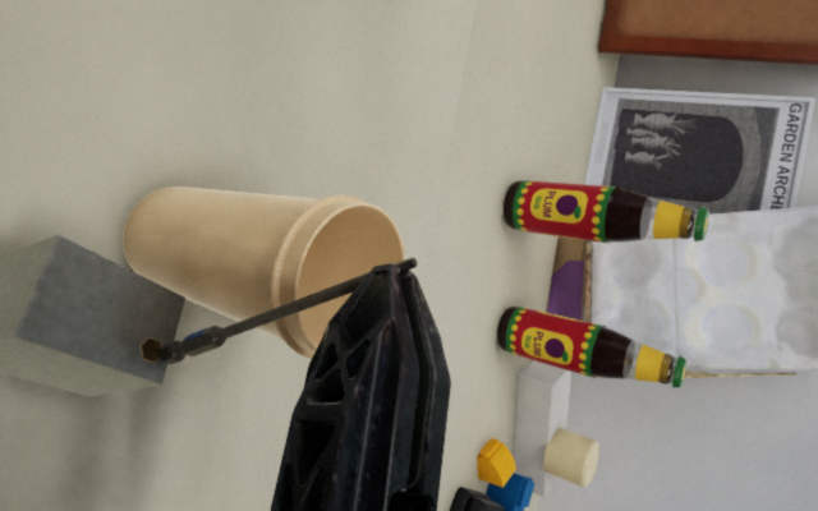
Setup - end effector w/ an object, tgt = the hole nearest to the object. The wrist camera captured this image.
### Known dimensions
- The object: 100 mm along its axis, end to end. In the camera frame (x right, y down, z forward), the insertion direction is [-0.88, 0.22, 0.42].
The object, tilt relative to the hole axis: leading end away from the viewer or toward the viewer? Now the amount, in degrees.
Away, 2 deg

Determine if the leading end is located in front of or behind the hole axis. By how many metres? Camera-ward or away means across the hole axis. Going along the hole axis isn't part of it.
Behind, 0.0040 m

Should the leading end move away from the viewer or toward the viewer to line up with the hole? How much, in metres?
Toward, 0.0040 m
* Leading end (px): [166, 355]
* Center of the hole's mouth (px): [152, 350]
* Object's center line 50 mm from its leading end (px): [274, 314]
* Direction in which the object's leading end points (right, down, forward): [-0.84, 0.32, 0.43]
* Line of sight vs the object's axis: 38 deg
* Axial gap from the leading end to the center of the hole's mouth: 0.0016 m
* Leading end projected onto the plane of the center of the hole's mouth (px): [163, 355]
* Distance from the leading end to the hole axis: 0.0048 m
